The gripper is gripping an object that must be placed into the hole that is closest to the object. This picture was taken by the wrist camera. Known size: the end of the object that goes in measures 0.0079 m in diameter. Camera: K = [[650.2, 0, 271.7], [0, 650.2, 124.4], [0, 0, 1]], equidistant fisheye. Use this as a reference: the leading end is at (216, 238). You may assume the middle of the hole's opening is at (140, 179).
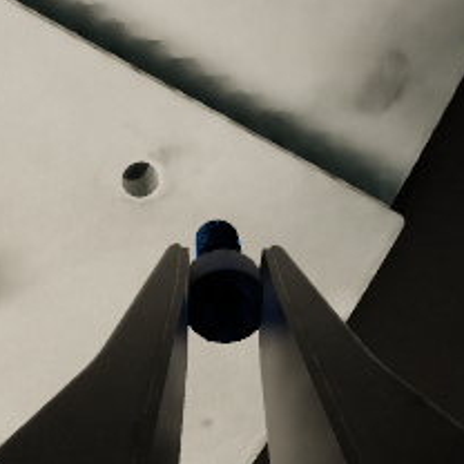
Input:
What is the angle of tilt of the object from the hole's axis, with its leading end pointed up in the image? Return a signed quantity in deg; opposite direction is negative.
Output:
-3
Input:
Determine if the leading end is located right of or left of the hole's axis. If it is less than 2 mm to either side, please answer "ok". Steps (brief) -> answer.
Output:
Leading end at (216, 238), hole at (140, 179)
Gap along the axis ≈ 41.3 mm
Pushed straight in, it lands at (169, 173)
Its miss has a component of 29.0 px right
Scale that way ≈ 4.09 px/mm
Offset = 29.0 / 4.09 = 7.1 mm
Final answer: right
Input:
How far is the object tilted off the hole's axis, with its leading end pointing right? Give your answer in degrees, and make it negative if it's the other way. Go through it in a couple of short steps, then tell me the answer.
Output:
Leading end at (216, 238)
20 mm back along its center line: (222, 284)
If it were straight, that would be at (252, 286)
The difference has a component of 28.7 px left
At about 6.23 px/mm, that's 28.7 / 6.23 = 4.6 mm
Its rear end leans asin(4.6 / 20) = 13° that way, so its leading end points right
Final answer: 13
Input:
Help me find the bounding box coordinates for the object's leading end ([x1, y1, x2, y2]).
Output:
[195, 218, 238, 258]
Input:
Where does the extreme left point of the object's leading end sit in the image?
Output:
(194, 239)
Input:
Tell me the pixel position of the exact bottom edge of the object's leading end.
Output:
(217, 258)
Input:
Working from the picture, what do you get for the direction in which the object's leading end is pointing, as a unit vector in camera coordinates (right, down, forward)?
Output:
[-0.13, -0.19, 0.97]
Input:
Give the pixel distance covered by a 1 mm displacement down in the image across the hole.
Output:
4.0
